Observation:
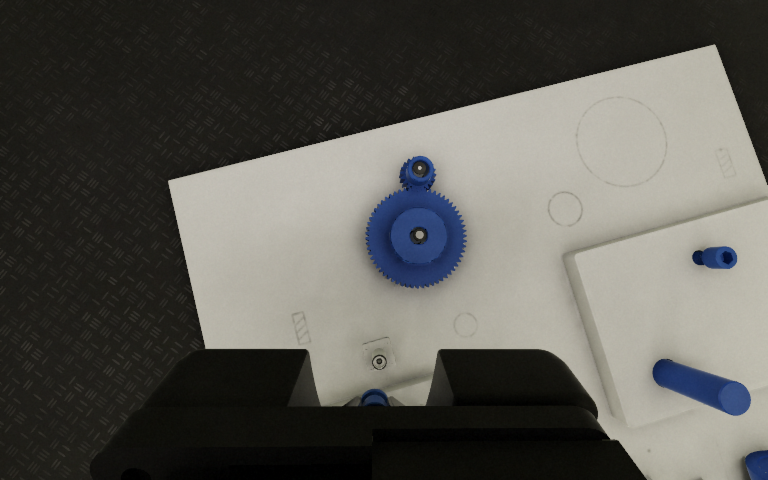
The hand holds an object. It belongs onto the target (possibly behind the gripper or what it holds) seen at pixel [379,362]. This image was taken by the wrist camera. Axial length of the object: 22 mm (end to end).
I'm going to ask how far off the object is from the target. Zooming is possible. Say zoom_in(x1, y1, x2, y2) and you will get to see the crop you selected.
zoom_in(330, 350, 430, 450)
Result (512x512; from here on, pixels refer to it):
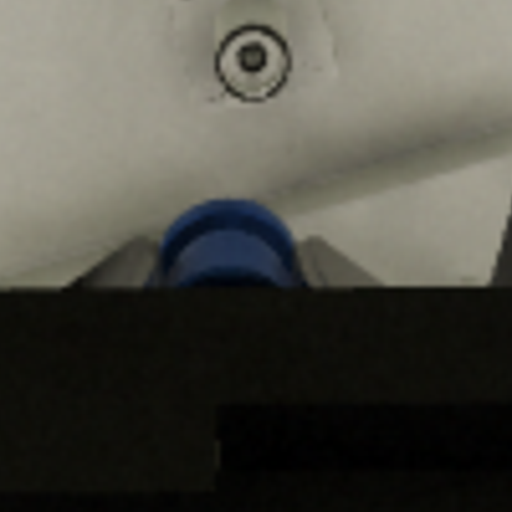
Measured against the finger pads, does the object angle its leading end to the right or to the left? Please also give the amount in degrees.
Unclear from this view: somewhere between 9° left and 33° right. I'd look again from closer, or from another side.
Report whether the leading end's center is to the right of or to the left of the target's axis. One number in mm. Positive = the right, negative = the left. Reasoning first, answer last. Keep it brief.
Leading end at (227, 274), target at (253, 63)
Gap along the axis ≈ 21.9 mm
Pushed straight on, it lands at (226, 187)
Its miss has a component of 30.1 px to the left
Scale that way ≈ 9.07 px/mm
Offset = 30.1 / 9.07 = 3.3 mm
Answer: -3.3
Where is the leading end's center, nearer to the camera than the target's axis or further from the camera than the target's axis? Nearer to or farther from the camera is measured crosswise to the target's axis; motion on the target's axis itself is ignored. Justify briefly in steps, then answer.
Leading end at (227, 274), target at (253, 63)
Gap along the axis ≈ 21.9 mm
Pushed straight on, it lands at (226, 187)
Its miss has a component of 122.2 px further from the camera
Scale that way ≈ 9.35 px/mm
Offset = 122.2 / 9.35 = 13.1 mm
Answer: Further
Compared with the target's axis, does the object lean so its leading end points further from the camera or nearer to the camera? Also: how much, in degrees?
Unclear from this view: somewhere between 7° nearer and 23° further. I'd look again from closer, or from another side.
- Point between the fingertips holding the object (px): (221, 279)
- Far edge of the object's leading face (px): (230, 354)
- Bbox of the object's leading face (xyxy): [151, 195, 303, 353]
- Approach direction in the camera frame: [-0.03, 0.08, 1.00]
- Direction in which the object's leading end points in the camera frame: [-0.03, 0.10, 0.99]
